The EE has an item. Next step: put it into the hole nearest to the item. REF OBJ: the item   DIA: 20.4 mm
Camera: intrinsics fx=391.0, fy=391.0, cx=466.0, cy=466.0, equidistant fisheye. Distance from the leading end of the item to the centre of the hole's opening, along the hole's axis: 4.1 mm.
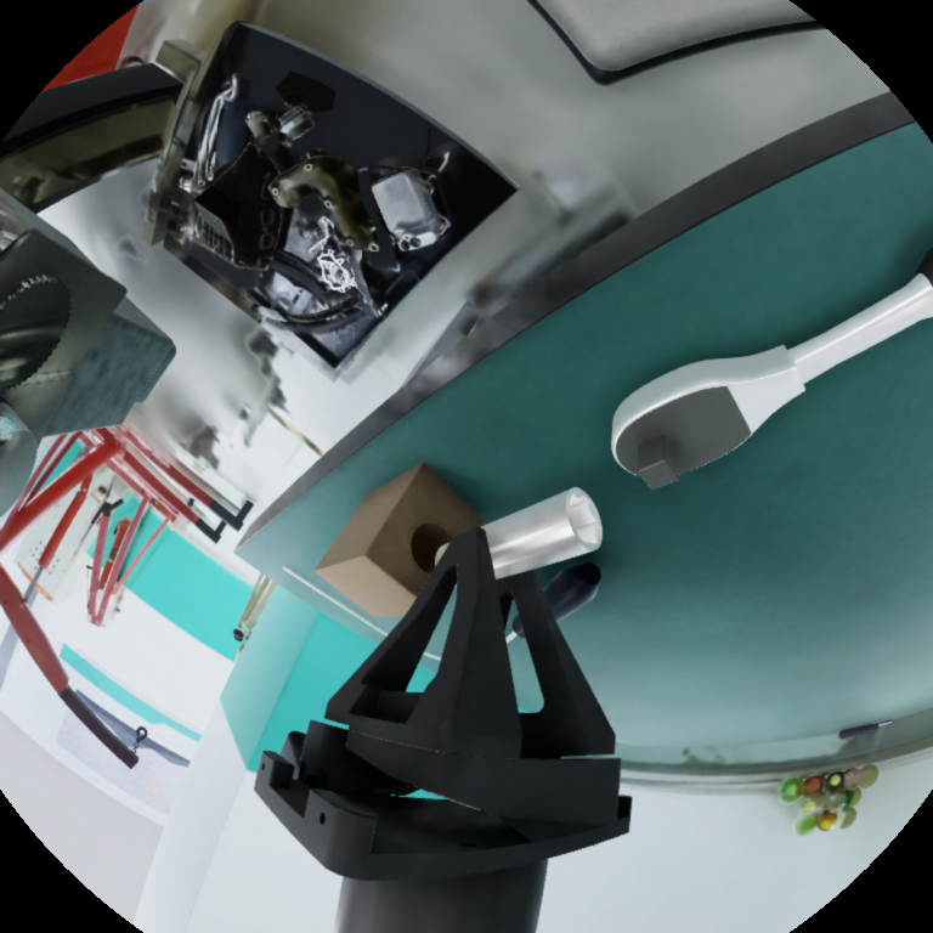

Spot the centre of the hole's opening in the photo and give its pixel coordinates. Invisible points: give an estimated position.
(433, 548)
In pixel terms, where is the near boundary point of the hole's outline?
(411, 553)
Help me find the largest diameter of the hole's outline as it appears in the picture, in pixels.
53 px
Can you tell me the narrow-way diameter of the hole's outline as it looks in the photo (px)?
41 px
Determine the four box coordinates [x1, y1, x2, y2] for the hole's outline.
[410, 523, 453, 574]
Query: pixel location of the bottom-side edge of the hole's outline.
(439, 574)
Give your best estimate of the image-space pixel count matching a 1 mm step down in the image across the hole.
2.4
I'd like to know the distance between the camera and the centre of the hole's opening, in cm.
16.2 cm
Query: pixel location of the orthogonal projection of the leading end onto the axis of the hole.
(439, 546)
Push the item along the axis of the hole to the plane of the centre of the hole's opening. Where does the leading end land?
(444, 566)
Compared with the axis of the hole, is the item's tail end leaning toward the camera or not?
no
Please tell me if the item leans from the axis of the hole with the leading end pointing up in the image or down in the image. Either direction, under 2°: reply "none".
down
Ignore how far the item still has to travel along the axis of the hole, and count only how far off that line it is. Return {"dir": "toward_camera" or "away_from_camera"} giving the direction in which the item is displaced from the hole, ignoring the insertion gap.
{"dir": "away_from_camera"}
